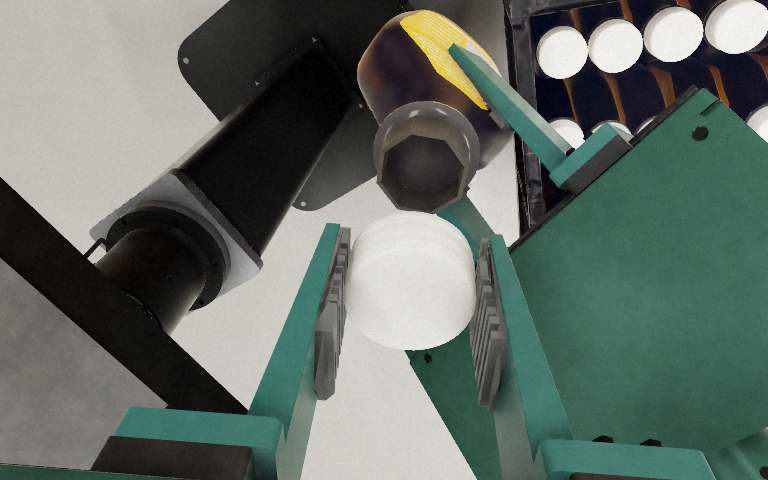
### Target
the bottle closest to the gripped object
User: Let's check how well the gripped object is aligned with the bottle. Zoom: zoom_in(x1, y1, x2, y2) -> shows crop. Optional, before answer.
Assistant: zoom_in(260, 40, 580, 360)
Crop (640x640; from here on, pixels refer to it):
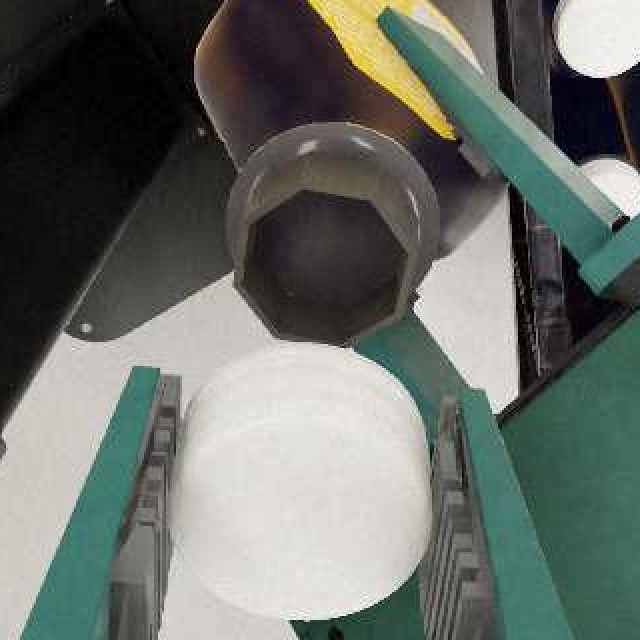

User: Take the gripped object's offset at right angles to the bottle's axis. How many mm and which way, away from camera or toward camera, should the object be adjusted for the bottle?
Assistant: 14.6 mm toward the camera.

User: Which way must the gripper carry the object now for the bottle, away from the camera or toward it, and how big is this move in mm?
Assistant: Toward the camera, 14.6 mm.

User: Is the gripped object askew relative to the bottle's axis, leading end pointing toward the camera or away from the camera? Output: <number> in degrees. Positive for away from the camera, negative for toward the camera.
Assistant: -1

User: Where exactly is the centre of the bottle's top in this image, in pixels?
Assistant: (322, 270)

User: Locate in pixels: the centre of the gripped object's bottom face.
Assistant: (302, 447)

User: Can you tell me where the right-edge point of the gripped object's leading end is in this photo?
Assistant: (424, 463)

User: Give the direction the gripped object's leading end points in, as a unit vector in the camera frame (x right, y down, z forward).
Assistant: [0.07, -0.54, 0.84]

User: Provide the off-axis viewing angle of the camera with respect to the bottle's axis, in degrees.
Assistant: 25 degrees

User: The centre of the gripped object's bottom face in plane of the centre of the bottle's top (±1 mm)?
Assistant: no

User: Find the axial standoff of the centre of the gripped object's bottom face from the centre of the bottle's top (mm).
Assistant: 31.1 mm

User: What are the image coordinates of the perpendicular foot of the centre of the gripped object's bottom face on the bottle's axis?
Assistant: (305, 362)

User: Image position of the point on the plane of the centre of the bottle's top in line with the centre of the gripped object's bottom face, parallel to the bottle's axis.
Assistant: (318, 347)
